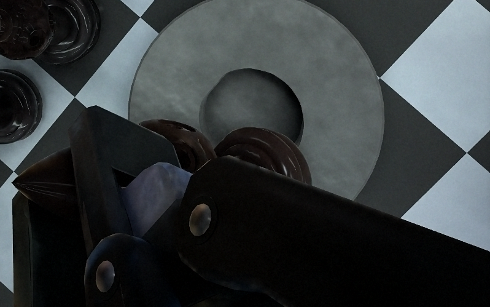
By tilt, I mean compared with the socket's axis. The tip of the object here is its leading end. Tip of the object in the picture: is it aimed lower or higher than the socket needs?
lower

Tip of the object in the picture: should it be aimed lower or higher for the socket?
higher

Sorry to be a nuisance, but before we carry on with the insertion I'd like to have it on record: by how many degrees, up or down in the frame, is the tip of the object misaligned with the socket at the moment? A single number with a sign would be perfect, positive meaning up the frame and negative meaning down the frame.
-11°

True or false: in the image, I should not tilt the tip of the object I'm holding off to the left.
False

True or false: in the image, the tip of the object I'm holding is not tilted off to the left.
True

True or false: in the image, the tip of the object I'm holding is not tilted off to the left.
True

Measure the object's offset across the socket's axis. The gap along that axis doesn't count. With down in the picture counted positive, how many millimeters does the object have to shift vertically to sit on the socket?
-16 mm

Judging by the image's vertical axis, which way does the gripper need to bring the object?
Up

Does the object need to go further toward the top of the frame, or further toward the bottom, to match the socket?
Further toward the top

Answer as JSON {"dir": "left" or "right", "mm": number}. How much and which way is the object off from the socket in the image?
{"dir": "right", "mm": 5}

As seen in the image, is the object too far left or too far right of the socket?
Too far right
